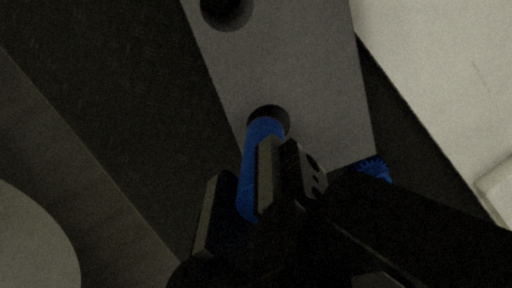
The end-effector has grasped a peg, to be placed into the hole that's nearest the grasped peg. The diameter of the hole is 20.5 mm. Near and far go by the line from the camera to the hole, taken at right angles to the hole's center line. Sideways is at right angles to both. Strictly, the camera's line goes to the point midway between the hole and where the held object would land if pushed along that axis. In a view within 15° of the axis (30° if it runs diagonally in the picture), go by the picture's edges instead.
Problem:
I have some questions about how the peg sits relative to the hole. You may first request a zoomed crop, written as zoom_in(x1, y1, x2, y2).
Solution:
zoom_in(220, 70, 330, 180)
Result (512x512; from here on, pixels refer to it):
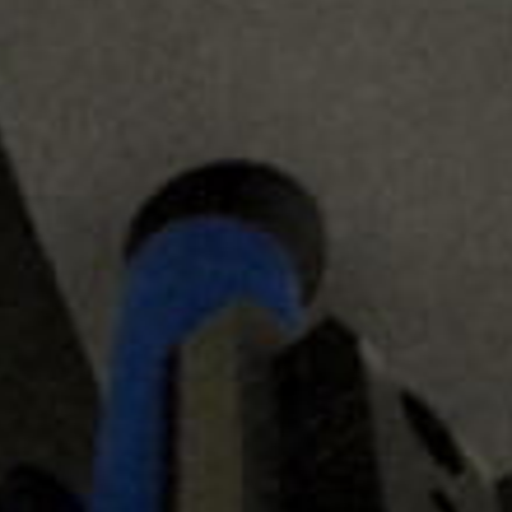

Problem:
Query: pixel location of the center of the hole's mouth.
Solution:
[225, 258]

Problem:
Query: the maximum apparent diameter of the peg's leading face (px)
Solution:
177 px

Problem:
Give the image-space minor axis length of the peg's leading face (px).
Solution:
156 px

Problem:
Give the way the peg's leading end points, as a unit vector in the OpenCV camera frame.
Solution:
[0.05, -0.48, 0.87]

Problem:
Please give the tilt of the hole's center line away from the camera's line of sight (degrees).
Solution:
29°

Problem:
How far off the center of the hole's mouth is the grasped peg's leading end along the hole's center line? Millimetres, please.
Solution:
10 mm

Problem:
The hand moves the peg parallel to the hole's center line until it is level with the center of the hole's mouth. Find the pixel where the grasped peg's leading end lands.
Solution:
[189, 244]

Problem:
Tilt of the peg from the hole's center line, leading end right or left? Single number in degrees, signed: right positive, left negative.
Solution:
+12

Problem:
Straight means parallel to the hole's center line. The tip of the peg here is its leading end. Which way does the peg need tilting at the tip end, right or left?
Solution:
Left

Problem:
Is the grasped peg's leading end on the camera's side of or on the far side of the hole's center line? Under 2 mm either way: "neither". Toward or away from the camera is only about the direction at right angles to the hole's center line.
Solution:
Camera's side

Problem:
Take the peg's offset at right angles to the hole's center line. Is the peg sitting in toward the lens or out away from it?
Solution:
in

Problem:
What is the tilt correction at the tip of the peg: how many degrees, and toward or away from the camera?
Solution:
5° toward the camera

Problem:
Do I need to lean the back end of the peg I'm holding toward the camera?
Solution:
No.

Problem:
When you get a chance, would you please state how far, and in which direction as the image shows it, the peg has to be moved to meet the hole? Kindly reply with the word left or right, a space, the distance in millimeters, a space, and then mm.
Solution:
right 3 mm
